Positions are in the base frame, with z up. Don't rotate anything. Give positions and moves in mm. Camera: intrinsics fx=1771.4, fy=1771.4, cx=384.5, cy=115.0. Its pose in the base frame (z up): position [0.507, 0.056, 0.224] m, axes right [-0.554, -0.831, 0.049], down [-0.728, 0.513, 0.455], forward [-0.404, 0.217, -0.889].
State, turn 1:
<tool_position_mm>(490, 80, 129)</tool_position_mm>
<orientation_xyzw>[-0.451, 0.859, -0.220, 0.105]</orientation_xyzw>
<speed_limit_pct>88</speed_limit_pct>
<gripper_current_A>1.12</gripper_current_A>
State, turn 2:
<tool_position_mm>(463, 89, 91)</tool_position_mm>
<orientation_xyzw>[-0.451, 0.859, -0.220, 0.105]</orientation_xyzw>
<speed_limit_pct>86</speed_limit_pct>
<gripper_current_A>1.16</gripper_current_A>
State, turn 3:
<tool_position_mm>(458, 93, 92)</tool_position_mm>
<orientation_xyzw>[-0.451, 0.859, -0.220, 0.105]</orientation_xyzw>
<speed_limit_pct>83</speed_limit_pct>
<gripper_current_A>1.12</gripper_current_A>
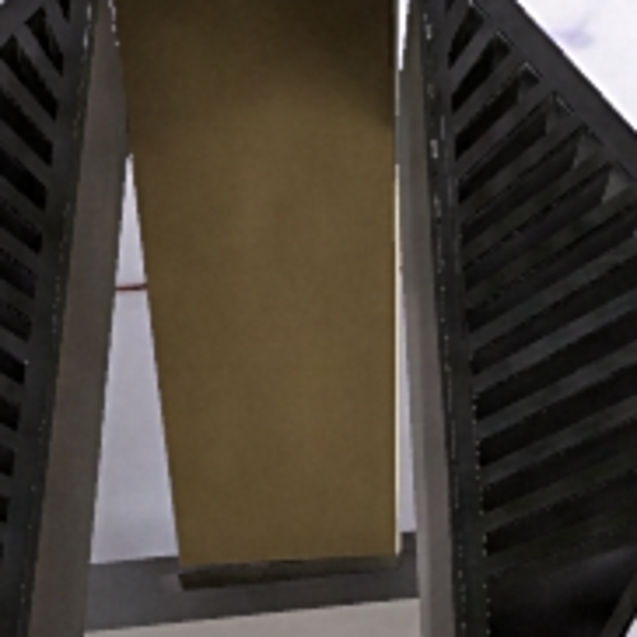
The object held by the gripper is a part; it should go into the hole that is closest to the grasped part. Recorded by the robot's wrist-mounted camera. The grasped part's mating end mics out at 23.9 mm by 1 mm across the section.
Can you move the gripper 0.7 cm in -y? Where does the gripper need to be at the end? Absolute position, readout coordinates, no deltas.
(458, 86, 92)

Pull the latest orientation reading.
[-0.451, 0.859, -0.220, 0.105]
